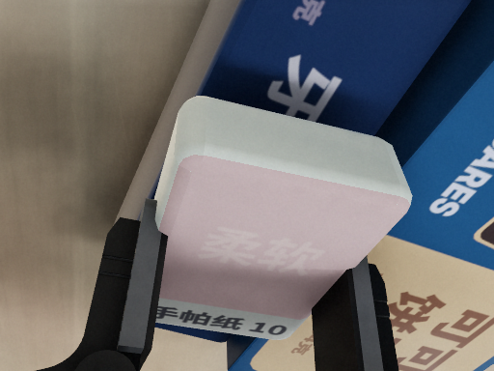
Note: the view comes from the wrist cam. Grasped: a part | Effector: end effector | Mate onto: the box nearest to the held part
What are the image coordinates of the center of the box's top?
[243, 187]
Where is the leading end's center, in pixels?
[246, 207]
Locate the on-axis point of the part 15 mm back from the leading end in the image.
[246, 249]
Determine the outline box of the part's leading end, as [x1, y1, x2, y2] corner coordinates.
[135, 81, 392, 285]
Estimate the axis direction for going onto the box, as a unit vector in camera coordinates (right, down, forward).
[-0.03, -0.63, 0.77]
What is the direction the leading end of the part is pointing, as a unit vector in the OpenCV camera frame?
[-0.01, -0.73, 0.68]
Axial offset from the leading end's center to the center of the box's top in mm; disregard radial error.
9 mm
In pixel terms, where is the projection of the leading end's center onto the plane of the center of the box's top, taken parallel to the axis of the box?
[245, 187]
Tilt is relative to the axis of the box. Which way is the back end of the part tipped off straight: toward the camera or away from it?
The back end is tipped away from the camera.
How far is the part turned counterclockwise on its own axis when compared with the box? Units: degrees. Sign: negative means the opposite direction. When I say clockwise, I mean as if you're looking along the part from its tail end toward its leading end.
5
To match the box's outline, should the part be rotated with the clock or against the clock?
with
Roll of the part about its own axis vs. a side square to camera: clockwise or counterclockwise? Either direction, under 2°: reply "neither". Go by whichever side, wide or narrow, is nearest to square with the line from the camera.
clockwise
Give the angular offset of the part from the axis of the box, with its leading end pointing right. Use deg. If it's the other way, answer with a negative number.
1
